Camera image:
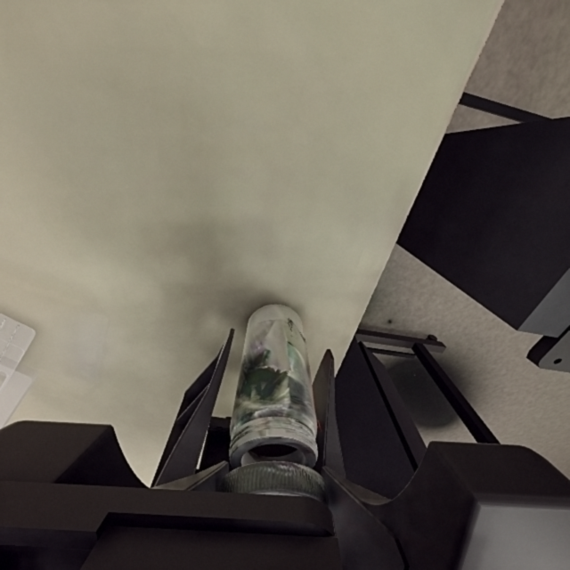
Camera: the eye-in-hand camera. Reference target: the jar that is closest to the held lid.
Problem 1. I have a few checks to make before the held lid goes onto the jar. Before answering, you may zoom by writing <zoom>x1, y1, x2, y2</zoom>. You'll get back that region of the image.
<zoom>210, 390, 390, 570</zoom>
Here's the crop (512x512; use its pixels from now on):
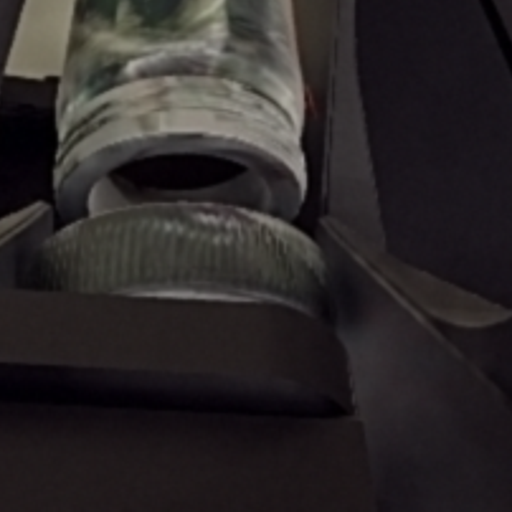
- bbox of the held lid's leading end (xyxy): [25, 199, 328, 340]
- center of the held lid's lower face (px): (178, 277)
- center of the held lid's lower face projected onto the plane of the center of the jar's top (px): (179, 222)
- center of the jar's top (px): (180, 204)
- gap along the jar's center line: 8 mm

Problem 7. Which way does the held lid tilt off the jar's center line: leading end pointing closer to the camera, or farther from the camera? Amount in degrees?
1 degree closer

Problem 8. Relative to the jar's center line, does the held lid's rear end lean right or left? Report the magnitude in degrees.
1 degree left

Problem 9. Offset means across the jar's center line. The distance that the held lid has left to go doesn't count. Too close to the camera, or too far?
Too far.
